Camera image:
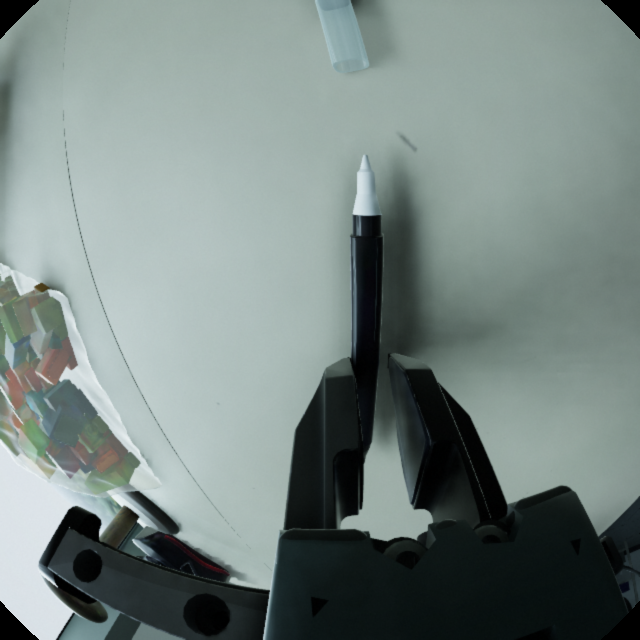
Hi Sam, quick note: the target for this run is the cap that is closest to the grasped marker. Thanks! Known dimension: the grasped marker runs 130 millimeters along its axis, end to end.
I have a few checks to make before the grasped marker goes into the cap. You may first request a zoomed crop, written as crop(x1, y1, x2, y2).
crop(210, 20, 470, 280)
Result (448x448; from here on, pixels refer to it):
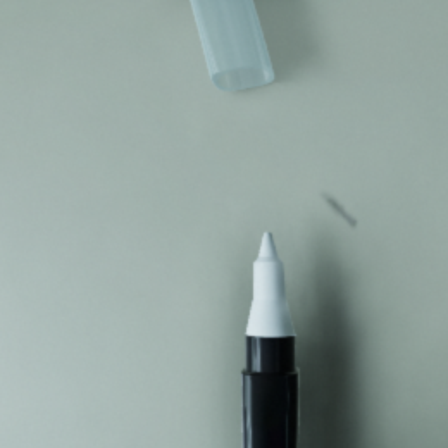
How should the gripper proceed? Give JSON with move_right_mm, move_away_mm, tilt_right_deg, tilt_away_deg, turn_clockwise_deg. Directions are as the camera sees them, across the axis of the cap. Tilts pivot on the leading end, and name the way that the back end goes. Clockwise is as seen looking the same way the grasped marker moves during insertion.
{"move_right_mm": 1.6, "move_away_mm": 3.6, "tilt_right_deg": 8, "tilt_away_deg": 0, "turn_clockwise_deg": 0}
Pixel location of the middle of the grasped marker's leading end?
[267, 230]
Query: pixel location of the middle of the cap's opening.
[243, 78]
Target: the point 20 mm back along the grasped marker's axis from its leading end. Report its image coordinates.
[270, 349]
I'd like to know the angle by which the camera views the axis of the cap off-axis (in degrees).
67
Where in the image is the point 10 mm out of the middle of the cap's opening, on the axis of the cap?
[255, 127]
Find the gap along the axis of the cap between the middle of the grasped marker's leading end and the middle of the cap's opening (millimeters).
29.2
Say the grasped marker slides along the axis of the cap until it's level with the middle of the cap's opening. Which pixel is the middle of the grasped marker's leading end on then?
[232, 72]
